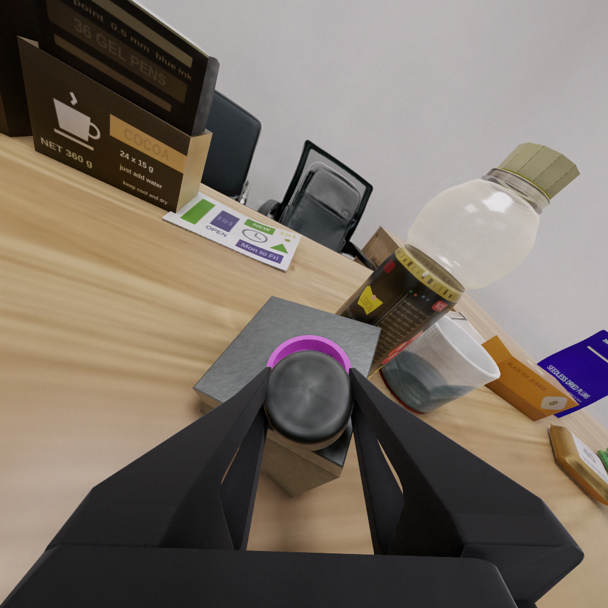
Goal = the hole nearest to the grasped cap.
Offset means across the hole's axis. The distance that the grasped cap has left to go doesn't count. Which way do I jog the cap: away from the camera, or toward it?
away

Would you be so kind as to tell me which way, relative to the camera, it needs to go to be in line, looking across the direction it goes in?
Away from the camera

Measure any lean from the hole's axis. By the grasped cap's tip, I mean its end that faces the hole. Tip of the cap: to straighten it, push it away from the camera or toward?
Toward
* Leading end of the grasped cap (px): (308, 401)
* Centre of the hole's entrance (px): (308, 368)
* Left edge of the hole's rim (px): (271, 370)
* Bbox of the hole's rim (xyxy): [271, 339, 345, 406]
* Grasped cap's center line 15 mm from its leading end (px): (308, 390)
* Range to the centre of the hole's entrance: 14.4 cm
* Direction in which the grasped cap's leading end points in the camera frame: [0.02, 0.68, 0.74]
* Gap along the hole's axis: 12.1 mm
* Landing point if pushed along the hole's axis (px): (309, 411)
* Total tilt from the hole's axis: 5°
